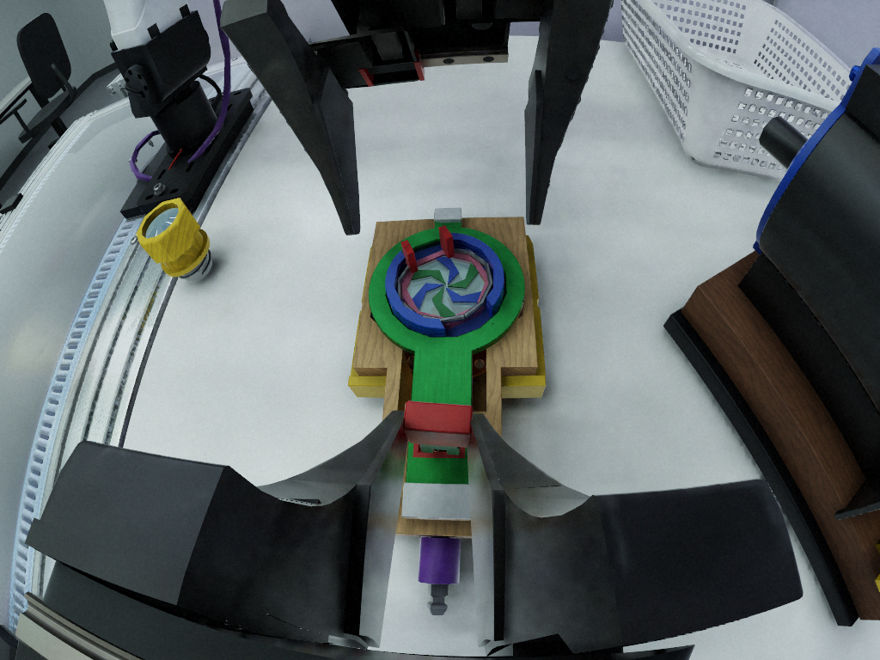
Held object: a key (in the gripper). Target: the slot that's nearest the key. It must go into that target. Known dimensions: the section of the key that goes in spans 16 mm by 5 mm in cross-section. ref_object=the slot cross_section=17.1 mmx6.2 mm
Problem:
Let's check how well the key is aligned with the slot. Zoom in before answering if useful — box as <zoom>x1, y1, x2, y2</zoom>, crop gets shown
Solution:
<zoom>390, 370, 490, 470</zoom>
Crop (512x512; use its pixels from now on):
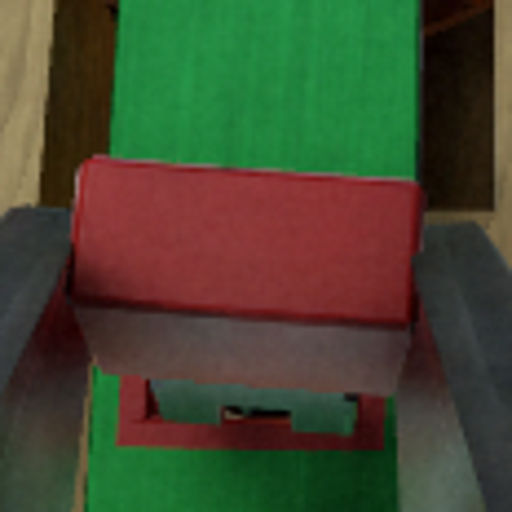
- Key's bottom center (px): [259, 408]
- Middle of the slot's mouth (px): [252, 382]
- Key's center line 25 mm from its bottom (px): [254, 341]
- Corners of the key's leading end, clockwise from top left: [176, 382], [346, 395], [343, 434], [173, 421]
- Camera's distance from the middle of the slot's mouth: 18.9 cm
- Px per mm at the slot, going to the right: 11.6
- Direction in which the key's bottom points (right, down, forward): [0.02, 0.47, 0.88]
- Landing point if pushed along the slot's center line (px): [262, 415]

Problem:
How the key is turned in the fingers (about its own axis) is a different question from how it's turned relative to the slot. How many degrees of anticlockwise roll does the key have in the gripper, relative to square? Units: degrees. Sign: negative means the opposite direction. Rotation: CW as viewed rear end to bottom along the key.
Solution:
-2

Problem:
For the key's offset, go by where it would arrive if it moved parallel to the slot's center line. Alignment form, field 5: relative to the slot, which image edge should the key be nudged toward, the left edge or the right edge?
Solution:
Left edge

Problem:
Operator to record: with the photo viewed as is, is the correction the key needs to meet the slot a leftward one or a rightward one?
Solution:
Leftward

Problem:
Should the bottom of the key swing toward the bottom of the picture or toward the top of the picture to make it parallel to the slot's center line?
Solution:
Down

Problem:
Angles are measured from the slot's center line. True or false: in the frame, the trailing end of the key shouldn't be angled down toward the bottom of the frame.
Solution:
True

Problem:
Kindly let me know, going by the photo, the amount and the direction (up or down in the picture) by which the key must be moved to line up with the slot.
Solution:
Up, 3 mm

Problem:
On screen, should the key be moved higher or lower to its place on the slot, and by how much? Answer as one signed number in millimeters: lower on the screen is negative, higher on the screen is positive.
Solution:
+3 mm

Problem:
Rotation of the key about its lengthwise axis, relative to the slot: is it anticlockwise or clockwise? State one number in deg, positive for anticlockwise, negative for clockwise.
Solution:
-3

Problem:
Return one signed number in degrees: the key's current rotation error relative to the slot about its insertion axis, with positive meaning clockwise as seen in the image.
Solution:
3

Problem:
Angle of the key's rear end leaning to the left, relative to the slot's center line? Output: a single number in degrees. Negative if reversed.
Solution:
-4

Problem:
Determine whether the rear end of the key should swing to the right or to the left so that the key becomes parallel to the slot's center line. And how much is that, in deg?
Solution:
4° left
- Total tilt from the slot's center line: 5°
